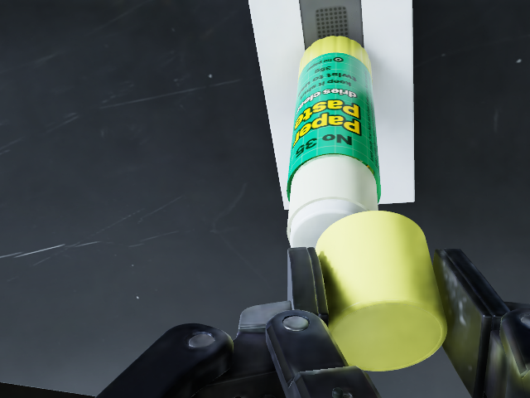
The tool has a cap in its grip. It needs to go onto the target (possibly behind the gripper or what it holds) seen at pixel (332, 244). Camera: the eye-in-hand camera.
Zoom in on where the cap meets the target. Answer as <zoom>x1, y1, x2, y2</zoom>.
<zoom>240, 110, 520, 390</zoom>
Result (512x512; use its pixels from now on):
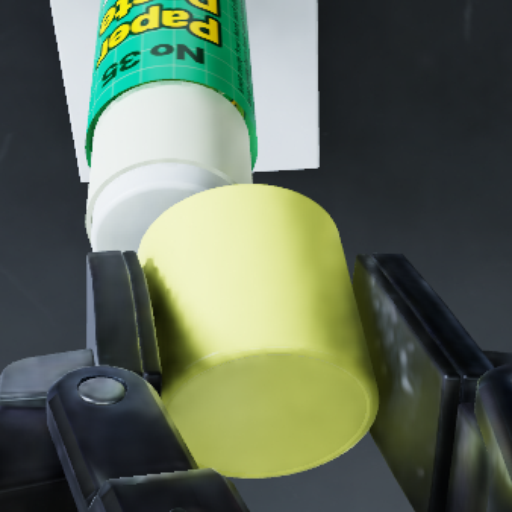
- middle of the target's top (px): [169, 245]
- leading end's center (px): [237, 256]
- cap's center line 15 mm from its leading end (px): [251, 335]
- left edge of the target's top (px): [90, 246]
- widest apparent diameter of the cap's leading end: 204 px
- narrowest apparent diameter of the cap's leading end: 136 px
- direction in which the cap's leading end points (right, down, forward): [0.00, -0.67, 0.74]
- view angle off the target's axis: 42 deg
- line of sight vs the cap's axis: 48 deg
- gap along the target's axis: 6 mm
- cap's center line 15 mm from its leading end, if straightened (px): [241, 329]
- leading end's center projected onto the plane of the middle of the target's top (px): [236, 231]
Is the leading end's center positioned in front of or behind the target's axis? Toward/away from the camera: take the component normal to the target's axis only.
in front
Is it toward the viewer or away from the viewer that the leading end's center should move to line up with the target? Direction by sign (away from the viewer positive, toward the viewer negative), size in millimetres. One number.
3
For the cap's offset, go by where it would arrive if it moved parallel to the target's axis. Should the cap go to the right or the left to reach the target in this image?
The left
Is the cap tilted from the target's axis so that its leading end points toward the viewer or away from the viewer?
toward
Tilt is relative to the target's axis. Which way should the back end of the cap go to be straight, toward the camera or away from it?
Toward the camera, by 5°.
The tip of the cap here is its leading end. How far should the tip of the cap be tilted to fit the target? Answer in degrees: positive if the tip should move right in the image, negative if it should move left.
+5°
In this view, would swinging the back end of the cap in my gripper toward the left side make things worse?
No
